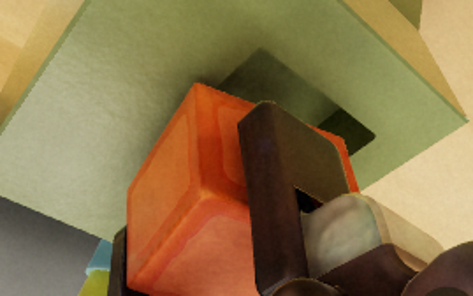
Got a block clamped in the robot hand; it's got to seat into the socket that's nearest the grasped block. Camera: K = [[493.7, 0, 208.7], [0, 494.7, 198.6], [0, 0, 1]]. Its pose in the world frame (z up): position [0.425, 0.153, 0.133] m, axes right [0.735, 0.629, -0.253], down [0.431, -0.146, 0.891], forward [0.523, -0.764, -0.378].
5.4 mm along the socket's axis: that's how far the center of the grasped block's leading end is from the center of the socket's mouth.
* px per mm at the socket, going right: 4.2
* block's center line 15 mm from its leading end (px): [235, 216]
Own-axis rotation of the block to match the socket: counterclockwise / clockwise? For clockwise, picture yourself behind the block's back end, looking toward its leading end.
clockwise
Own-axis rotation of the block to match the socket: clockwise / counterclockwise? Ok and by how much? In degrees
12° clockwise
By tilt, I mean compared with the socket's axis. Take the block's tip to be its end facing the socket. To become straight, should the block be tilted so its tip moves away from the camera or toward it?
It should be tilted so its tip moves away from the camera.
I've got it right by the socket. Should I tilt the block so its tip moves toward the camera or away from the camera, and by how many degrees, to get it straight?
Tip away from the camera, 3°
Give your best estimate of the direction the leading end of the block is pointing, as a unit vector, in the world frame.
[-0.05, -0.39, -0.92]
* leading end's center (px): [230, 164]
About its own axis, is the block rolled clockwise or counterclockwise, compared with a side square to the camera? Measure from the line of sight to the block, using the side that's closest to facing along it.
clockwise
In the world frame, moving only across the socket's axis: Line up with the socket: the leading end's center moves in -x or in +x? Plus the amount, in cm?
0.52 cm +x
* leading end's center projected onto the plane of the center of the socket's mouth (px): [229, 148]
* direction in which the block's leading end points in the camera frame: [-0.05, -0.78, 0.62]
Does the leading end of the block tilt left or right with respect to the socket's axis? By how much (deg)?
1° left
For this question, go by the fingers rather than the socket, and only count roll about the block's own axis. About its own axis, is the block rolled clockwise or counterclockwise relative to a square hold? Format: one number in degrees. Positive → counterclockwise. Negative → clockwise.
12
